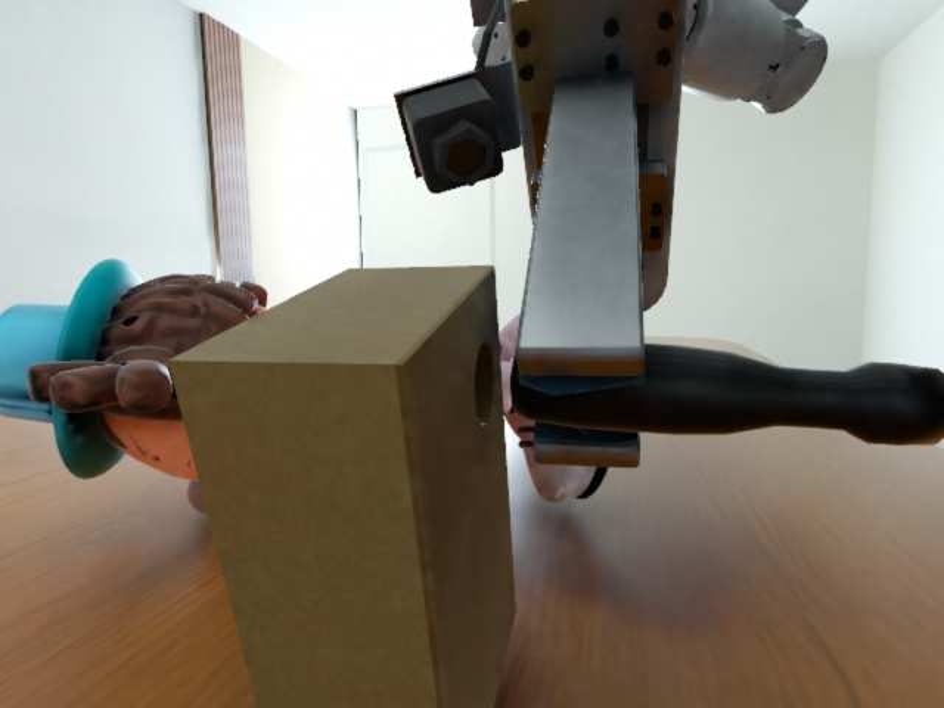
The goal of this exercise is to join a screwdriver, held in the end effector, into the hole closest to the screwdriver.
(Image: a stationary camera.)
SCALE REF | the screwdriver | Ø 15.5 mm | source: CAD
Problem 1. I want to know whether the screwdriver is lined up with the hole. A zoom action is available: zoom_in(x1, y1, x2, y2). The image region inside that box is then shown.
zoom_in(330, 10, 890, 570)
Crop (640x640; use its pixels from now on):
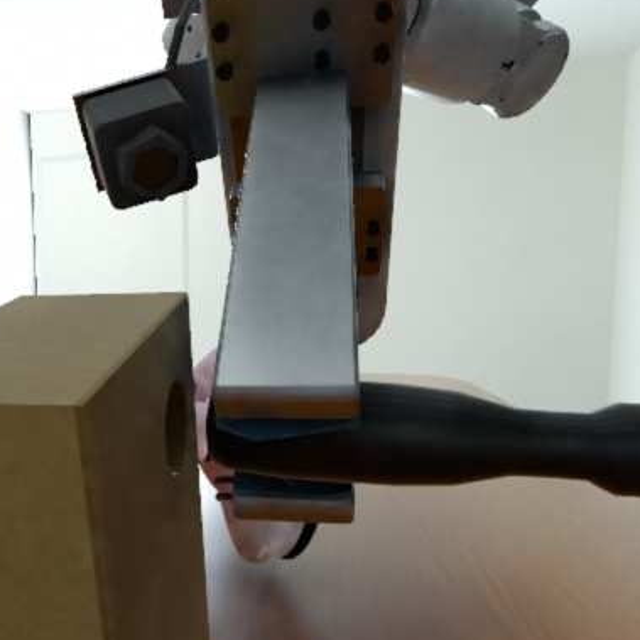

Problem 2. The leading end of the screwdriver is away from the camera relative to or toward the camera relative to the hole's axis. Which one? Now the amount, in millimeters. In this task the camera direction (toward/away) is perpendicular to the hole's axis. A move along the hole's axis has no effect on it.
toward, 4.6 mm

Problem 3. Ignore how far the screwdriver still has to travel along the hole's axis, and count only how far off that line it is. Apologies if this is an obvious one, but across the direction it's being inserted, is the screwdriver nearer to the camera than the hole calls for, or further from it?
nearer

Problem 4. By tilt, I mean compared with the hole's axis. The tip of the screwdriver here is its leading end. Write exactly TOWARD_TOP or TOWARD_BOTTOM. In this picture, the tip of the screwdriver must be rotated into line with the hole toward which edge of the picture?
TOWARD_BOTTOM

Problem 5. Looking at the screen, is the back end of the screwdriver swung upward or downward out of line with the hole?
downward
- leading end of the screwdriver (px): (206, 421)
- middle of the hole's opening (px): (176, 426)
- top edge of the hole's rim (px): (178, 378)
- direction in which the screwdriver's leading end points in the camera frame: [-0.96, -0.05, 0.27]
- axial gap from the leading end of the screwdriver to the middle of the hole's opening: 6.0 mm
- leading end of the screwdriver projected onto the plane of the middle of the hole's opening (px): (170, 421)
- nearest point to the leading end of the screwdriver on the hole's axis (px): (211, 427)
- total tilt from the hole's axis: 3°
